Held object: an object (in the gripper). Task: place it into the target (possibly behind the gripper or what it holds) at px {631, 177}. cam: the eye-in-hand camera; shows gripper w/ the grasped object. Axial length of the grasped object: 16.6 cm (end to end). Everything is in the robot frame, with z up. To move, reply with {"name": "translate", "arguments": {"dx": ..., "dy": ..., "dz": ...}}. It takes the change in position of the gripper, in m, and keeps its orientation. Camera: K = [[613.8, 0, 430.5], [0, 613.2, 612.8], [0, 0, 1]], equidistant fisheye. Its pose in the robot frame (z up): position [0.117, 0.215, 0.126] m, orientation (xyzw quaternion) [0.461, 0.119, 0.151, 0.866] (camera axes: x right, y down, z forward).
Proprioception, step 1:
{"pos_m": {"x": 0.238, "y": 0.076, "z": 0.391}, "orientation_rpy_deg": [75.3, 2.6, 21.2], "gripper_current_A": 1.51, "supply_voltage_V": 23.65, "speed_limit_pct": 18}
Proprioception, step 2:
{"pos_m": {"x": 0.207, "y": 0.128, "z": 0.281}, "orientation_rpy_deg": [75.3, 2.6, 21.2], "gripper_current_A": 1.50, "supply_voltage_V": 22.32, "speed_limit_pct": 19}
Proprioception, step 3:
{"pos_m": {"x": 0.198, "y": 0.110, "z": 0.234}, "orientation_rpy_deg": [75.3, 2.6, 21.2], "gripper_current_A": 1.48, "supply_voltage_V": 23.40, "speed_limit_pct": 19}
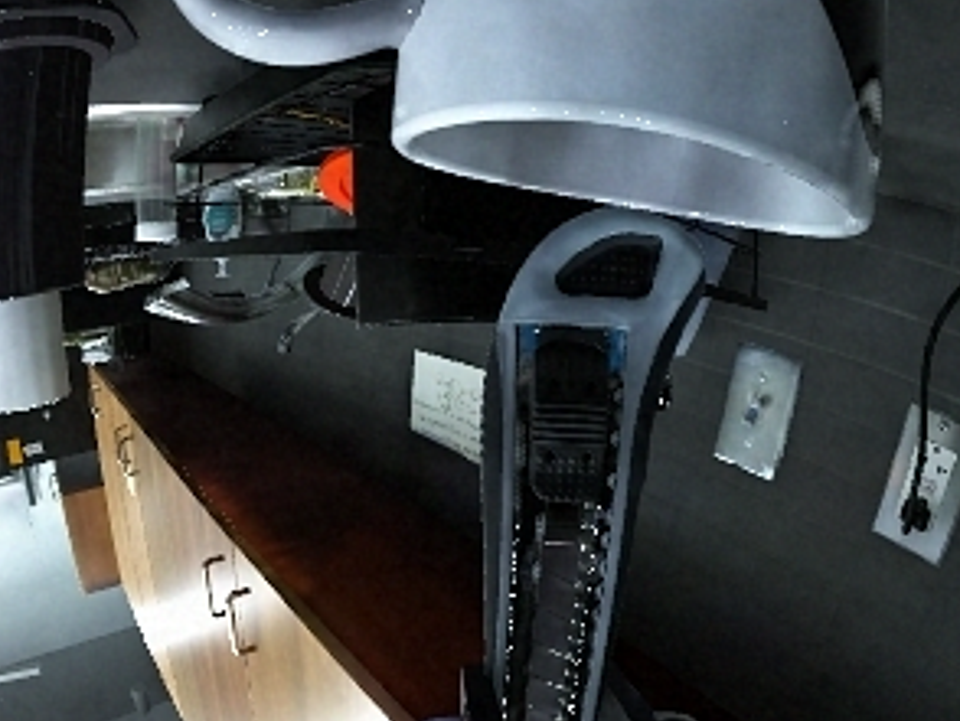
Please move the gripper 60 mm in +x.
{"name": "translate", "arguments": {"dx": 0.060, "dy": 0.000, "dz": 0.000}}
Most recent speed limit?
19%
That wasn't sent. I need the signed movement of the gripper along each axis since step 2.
{"x": -0.009, "y": -0.018, "z": -0.047}
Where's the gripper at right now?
{"x": 0.198, "y": 0.110, "z": 0.234}
